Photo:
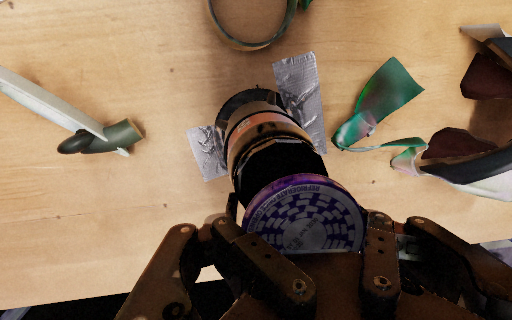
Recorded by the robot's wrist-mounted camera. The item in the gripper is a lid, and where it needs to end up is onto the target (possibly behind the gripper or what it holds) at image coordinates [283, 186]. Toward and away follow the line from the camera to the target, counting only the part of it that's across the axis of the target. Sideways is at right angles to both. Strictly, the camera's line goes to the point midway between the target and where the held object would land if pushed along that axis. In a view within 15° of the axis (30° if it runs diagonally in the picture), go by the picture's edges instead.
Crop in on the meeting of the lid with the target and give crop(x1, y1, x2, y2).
crop(200, 30, 420, 250)
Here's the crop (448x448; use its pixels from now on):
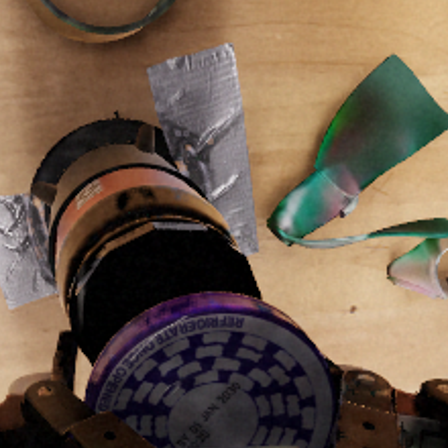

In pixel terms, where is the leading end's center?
(204, 405)

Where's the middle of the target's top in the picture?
(169, 318)

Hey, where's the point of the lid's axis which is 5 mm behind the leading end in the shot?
(209, 416)

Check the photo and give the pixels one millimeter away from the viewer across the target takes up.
2.8

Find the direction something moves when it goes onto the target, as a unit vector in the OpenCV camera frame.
[-0.10, -0.37, 0.92]

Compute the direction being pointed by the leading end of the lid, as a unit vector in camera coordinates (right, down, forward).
[-0.06, -0.27, 0.96]

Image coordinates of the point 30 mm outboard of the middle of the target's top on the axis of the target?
(196, 377)

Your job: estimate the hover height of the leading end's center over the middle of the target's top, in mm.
23 mm

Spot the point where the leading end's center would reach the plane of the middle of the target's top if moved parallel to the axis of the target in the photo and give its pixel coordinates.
(183, 358)

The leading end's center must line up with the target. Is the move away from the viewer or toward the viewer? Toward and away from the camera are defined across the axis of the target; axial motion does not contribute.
Toward

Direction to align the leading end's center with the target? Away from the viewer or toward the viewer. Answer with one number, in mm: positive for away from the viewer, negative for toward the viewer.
-16

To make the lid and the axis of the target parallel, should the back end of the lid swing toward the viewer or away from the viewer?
Away

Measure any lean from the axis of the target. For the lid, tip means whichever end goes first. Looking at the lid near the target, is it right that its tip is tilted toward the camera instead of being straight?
No
